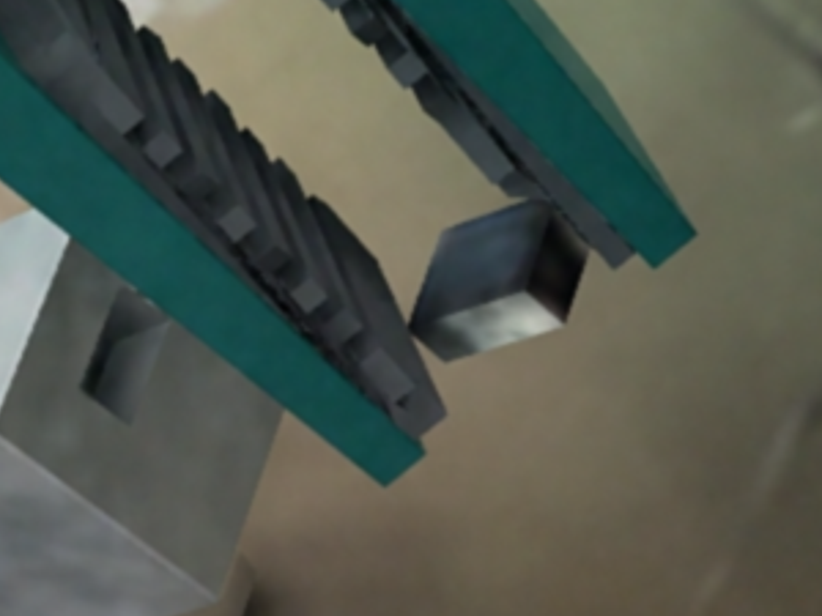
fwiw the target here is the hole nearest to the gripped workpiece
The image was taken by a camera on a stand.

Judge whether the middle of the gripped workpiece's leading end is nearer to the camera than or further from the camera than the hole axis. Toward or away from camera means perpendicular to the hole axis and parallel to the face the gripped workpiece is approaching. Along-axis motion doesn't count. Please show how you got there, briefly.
Leading end at (443, 296), hole at (125, 354)
Gap along the axis ≈ 35.0 mm
Pushed straight in, it lands at (161, 398)
Its miss has a component of 17.8 px further from the camera
Scale that way ≈ 8.65 px/mm
Offset = 17.8 / 8.65 = 2.1 mm
=> further
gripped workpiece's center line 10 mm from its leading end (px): (534, 266)
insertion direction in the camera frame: [-0.65, 0.25, 0.72]
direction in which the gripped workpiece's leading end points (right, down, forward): [-0.66, 0.23, 0.72]
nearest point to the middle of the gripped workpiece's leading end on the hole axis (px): (406, 247)
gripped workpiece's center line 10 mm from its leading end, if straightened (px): (533, 263)
